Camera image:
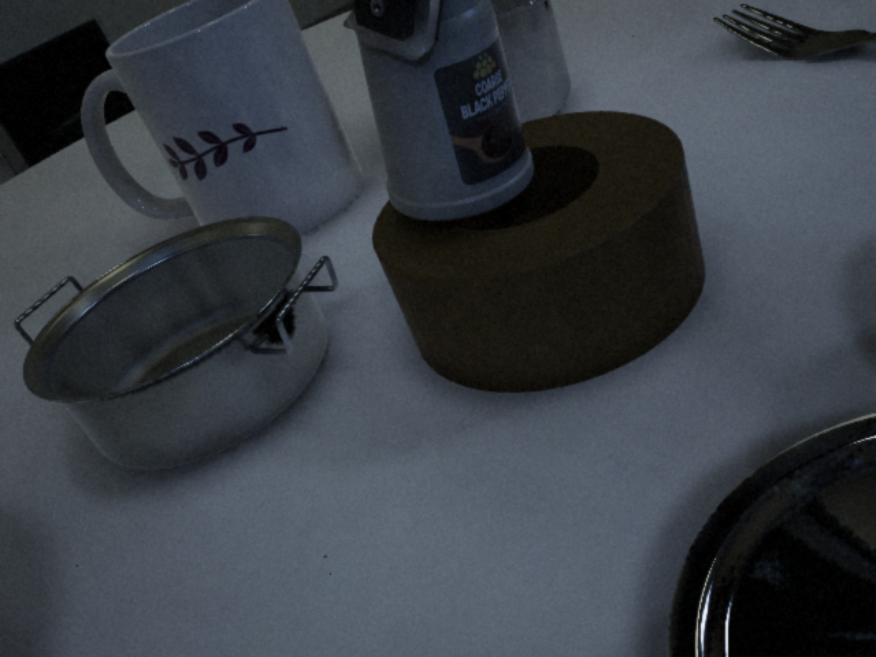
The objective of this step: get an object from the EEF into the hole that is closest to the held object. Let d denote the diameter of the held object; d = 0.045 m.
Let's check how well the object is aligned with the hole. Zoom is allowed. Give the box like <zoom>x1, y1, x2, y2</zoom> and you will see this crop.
<zoom>260, 0, 740, 480</zoom>
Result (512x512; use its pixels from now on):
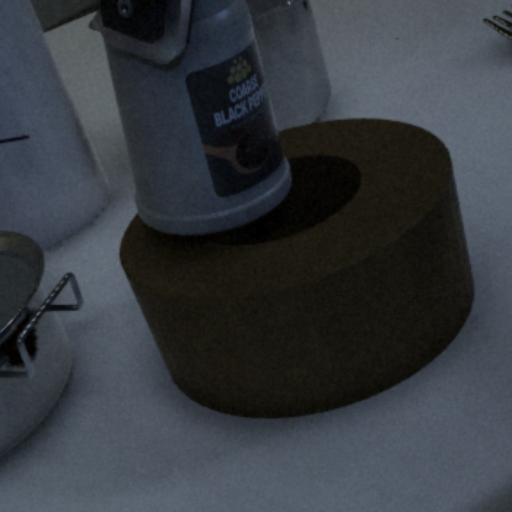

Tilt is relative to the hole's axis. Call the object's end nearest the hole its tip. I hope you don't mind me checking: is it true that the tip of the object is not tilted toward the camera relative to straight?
Yes

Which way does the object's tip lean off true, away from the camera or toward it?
Away

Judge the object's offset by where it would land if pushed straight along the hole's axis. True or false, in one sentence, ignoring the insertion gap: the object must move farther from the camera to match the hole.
False, it must not move farther from the camera.

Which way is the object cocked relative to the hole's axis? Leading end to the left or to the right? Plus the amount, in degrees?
left, 7°

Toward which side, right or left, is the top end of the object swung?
right

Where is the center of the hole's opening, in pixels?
(276, 197)

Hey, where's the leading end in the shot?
(214, 196)

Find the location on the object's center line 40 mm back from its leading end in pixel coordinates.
(185, 60)

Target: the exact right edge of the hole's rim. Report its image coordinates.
(359, 168)

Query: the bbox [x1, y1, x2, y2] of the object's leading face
[139, 159, 292, 237]

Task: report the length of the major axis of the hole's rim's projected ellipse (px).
173 px

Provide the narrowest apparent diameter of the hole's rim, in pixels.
75 px

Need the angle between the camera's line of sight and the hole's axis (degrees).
64°

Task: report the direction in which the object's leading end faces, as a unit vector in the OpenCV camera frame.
[0.21, 0.78, 0.59]

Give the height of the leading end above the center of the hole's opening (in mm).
5.2 mm

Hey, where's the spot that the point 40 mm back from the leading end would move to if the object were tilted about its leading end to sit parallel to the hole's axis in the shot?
(167, 64)

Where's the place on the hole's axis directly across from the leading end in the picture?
(271, 181)

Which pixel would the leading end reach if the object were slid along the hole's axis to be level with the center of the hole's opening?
(220, 211)
